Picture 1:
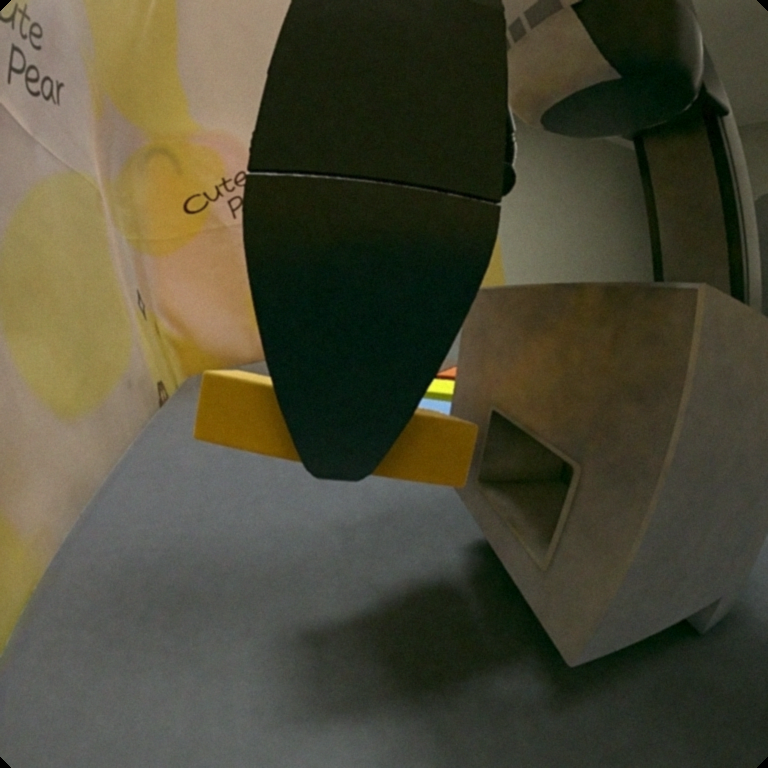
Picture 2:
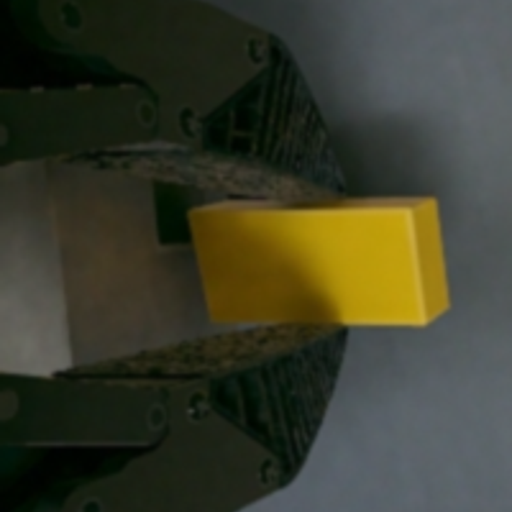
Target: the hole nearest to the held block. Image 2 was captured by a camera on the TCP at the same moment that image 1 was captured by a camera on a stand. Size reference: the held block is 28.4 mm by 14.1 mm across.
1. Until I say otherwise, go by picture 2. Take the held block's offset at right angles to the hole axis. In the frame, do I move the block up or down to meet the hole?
up
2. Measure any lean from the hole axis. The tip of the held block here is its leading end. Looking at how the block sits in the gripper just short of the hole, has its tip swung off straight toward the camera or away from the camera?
Its tip has swung 7° away from the camera.
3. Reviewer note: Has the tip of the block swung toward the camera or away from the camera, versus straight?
The tip has swung 7° away from the camera.
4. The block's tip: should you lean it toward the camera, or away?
toward
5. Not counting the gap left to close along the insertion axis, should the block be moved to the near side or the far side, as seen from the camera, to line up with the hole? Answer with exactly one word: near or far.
near
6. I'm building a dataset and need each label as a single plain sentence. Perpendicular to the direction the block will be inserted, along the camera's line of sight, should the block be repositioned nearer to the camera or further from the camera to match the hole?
It should be repositioned nearer to the camera.
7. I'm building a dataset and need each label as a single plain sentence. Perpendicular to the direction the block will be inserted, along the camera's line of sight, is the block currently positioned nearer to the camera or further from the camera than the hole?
It is positioned further from the camera.
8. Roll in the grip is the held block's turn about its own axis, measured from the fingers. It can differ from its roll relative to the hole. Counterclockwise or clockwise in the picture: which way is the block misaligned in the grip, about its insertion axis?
counterclockwise
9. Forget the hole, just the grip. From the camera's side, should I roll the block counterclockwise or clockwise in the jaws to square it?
clockwise
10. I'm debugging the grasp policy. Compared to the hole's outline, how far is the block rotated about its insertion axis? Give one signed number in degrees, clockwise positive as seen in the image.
-11°
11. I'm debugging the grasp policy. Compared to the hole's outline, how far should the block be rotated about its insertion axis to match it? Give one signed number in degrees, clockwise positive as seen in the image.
11°
